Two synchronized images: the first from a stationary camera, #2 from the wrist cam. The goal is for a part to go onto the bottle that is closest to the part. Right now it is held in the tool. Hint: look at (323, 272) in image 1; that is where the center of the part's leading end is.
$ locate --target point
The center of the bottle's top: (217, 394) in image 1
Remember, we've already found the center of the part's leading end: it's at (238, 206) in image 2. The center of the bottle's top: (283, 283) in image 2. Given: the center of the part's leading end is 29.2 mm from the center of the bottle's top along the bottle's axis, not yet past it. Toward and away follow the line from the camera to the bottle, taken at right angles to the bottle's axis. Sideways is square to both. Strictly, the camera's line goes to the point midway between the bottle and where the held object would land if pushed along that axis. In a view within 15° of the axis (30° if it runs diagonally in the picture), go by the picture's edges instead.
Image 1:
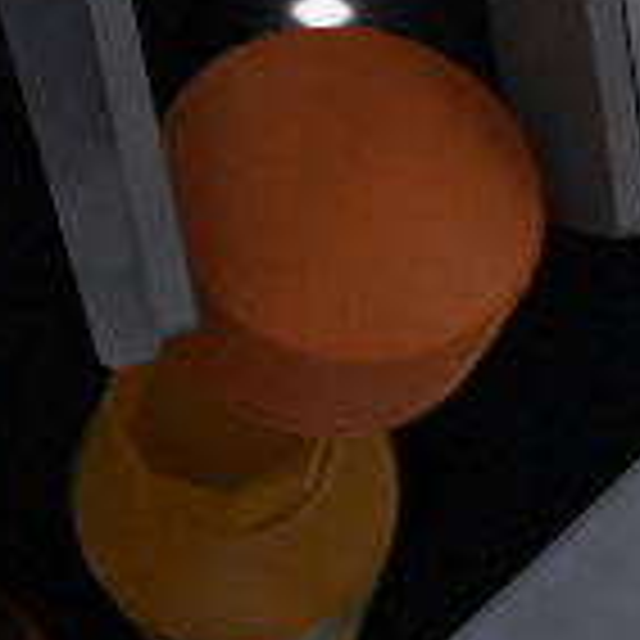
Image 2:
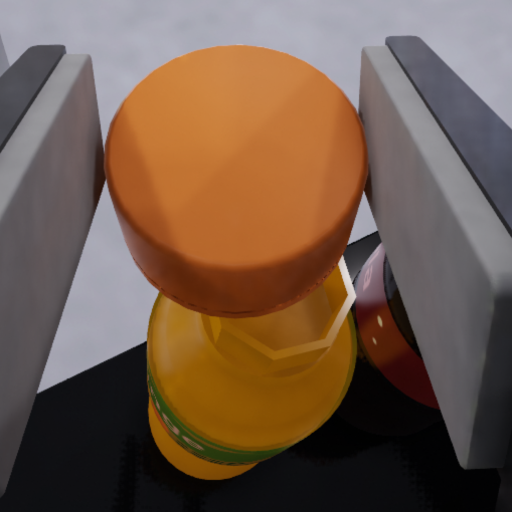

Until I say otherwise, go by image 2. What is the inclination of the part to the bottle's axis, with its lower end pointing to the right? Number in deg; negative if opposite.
7

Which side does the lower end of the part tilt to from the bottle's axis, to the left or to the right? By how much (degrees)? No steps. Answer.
7 deg right

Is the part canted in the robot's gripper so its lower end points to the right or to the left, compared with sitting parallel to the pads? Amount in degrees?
1 deg left
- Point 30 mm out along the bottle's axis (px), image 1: (196, 283)
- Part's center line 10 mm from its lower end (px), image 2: (237, 173)
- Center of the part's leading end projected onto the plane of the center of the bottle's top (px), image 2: (219, 273)
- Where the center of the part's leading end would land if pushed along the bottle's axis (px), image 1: (318, 382)

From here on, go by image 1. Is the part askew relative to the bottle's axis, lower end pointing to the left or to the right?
Left

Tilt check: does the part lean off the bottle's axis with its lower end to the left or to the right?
Left
